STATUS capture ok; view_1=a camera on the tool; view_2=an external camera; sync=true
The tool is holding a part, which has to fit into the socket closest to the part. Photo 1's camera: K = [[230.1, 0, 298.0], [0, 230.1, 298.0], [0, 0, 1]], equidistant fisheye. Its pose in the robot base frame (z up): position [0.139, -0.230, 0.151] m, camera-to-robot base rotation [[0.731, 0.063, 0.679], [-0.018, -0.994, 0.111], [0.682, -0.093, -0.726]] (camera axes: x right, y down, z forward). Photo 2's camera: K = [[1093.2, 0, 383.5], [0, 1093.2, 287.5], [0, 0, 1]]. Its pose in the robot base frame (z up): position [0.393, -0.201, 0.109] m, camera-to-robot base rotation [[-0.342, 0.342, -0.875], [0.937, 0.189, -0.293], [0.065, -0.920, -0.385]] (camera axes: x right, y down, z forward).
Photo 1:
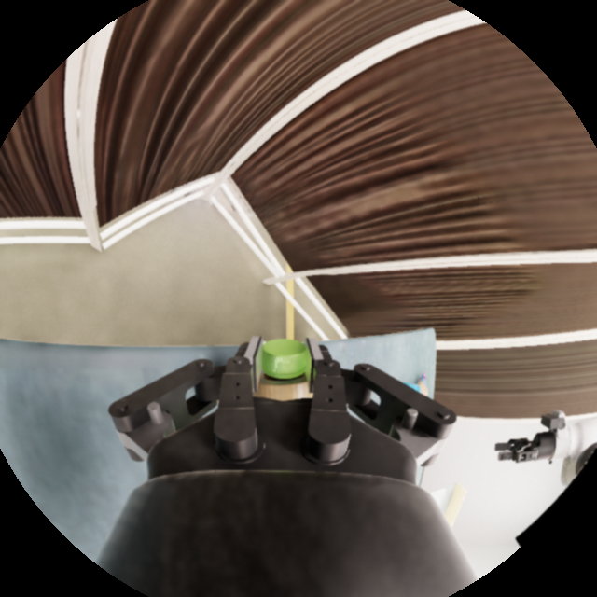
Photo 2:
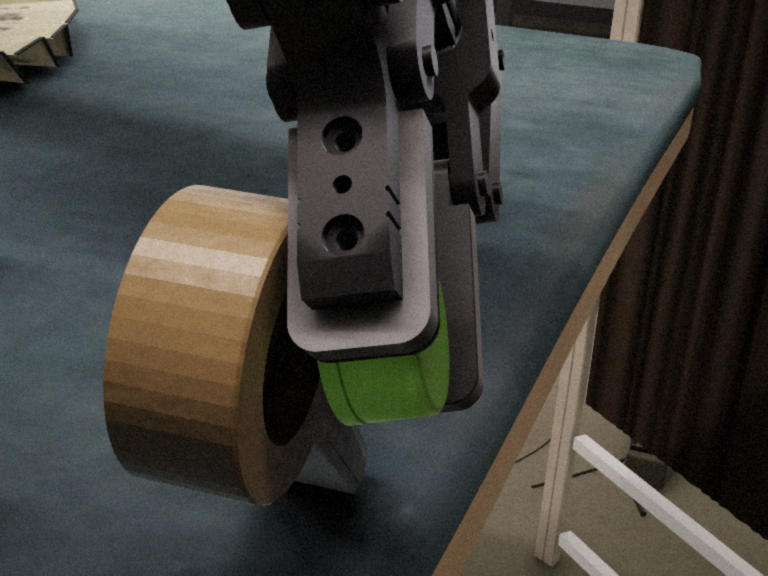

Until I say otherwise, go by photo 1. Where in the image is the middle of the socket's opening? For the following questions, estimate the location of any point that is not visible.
(284, 374)
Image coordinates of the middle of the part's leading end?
(283, 367)
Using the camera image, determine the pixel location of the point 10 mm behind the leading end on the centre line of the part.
(284, 354)
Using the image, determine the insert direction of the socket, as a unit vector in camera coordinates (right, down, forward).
[0.06, 1.00, -0.07]
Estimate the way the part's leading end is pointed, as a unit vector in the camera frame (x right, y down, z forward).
[-0.04, 0.98, 0.19]
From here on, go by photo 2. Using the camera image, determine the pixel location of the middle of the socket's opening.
(298, 355)
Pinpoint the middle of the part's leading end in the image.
(340, 335)
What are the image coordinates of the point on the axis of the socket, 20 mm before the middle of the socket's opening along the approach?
(412, 377)
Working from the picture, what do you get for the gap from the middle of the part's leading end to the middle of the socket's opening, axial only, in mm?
6.3
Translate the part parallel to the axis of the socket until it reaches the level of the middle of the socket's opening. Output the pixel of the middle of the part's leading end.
(305, 328)
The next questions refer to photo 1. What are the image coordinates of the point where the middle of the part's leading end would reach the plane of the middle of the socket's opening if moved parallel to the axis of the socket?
(284, 376)
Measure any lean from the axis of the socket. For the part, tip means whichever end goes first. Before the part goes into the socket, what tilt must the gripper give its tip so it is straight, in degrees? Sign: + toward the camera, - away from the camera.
+16°
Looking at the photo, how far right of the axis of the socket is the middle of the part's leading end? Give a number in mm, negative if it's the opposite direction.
0.1
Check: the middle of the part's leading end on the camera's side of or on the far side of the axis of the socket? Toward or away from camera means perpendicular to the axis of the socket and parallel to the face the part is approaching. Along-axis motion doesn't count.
Camera's side
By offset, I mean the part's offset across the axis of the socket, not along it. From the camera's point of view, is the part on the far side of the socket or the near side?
The near side
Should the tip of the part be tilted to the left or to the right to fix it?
The tip should be tilted to the right.
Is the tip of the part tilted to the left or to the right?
The tip is tilted to the left.
